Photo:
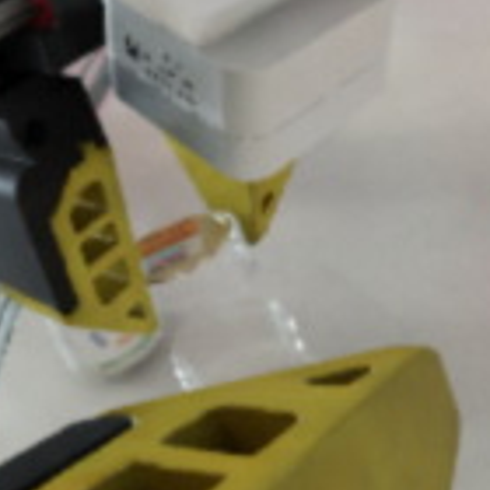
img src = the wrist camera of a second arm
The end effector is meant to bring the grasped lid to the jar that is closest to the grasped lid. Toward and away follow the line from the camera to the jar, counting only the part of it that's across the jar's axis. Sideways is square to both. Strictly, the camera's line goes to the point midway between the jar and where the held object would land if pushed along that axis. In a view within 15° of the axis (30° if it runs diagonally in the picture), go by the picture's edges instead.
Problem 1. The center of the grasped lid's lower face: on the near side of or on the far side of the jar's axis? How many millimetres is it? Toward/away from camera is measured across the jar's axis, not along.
18.1 mm to the far side
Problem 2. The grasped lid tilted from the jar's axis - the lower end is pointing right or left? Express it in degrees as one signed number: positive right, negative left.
2
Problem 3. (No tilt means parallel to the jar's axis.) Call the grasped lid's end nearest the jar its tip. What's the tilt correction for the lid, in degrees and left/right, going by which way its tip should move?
2° left
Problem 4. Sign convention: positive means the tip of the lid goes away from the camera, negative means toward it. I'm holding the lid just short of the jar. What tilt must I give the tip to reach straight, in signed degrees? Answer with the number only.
5
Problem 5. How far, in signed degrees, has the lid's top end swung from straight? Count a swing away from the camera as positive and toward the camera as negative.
+5°
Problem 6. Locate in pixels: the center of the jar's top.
(228, 331)
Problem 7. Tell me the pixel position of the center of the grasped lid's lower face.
(195, 293)
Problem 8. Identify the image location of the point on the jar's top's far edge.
(214, 301)
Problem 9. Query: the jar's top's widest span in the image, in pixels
122
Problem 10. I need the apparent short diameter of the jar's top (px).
70
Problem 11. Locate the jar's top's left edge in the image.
(172, 357)
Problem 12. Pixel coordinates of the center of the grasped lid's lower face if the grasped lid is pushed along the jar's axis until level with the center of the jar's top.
(200, 304)
